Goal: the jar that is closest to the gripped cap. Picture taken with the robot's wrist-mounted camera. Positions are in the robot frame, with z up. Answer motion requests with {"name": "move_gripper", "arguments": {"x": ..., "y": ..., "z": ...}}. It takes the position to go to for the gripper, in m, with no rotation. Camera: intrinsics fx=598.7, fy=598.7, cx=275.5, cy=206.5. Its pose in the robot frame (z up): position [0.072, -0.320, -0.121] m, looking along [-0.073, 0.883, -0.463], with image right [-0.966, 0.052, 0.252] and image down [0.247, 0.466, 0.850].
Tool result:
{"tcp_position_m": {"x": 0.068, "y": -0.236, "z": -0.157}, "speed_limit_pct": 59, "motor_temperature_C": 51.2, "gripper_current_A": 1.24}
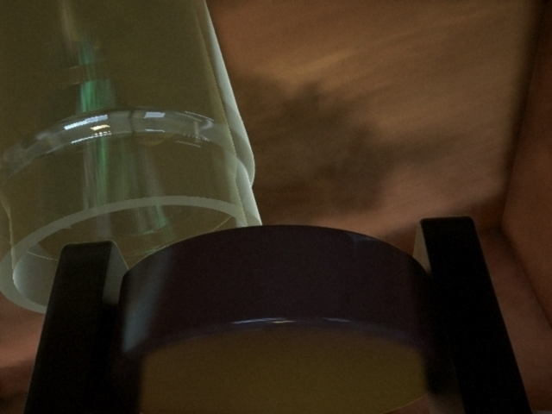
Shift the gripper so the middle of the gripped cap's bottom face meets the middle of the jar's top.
{"name": "move_gripper", "arguments": {"x": 0.086, "y": -0.237, "z": -0.168}}
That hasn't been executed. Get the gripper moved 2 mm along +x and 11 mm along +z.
{"name": "move_gripper", "arguments": {"x": 0.070, "y": -0.236, "z": -0.146}}
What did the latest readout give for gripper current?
1.24 A
